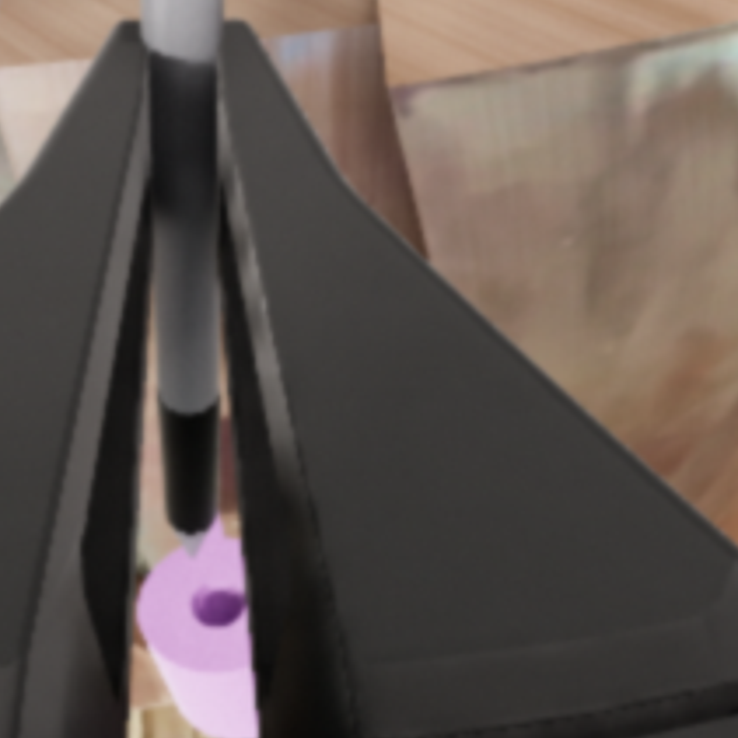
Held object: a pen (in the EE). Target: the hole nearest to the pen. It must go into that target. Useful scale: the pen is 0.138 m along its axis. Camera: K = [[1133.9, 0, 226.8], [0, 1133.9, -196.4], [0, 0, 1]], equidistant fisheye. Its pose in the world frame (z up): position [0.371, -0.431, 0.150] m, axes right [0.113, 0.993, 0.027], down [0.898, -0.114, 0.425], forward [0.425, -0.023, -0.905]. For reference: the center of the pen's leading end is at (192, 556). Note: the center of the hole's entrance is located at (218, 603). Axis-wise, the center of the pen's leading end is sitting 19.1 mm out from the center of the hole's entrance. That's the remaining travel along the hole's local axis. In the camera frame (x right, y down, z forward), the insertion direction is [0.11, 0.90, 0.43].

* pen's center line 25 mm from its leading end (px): (190, 473)
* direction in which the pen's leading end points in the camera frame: [-0.01, 0.91, 0.41]
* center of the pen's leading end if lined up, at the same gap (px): (202, 555)
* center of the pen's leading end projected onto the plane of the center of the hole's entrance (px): (208, 604)
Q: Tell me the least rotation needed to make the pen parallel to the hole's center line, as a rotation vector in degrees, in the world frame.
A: [0, 1, 7]
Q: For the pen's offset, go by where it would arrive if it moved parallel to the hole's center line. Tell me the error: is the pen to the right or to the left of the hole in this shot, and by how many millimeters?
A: To the left, 2 millimeters
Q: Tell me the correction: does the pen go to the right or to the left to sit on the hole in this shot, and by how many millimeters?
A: To the right, 2 millimeters
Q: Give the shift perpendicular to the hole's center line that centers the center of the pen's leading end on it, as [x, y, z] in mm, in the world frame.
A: [0.0, 1.6, 0.0]
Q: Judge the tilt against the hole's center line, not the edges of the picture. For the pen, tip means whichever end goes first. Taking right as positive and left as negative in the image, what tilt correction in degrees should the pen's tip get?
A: 7°
